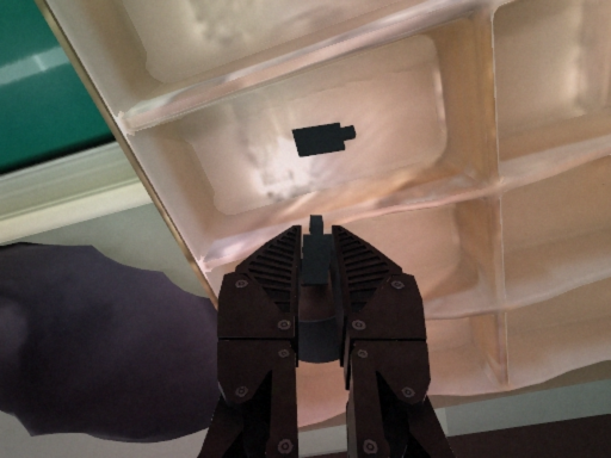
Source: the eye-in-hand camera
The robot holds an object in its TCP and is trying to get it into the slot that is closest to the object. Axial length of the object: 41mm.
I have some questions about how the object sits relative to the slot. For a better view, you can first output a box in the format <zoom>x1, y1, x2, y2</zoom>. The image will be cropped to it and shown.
<zoom>260, 190, 380, 310</zoom>
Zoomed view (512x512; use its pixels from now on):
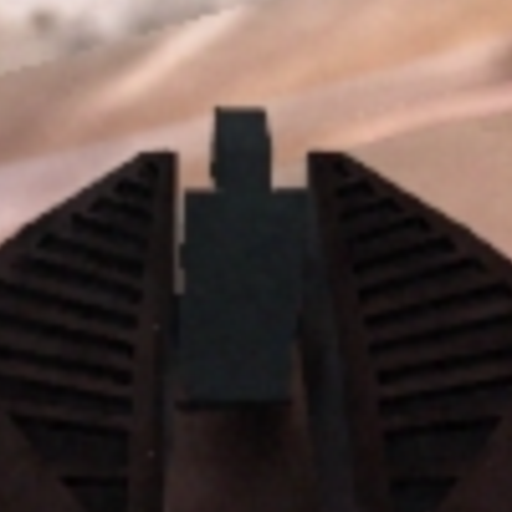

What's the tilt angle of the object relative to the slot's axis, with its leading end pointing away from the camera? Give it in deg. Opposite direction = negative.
2

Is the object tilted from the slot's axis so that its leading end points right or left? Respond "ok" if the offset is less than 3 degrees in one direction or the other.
Left

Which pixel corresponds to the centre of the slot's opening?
(233, 404)

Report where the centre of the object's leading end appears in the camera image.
(234, 401)

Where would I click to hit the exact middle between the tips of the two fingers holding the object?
(240, 254)

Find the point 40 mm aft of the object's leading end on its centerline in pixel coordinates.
(246, 124)

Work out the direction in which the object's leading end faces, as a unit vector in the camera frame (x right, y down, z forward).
[-0.02, 0.85, 0.52]

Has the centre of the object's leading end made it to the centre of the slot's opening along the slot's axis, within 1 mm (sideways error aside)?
Yes

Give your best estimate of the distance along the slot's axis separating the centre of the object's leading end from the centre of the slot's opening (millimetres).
0 mm

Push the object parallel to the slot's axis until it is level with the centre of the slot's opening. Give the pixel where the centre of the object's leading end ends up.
(234, 403)

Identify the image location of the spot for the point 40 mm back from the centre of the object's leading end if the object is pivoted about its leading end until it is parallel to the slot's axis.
(185, 125)

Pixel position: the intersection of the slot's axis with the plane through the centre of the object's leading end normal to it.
(233, 402)

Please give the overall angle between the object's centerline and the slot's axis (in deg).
10 degrees
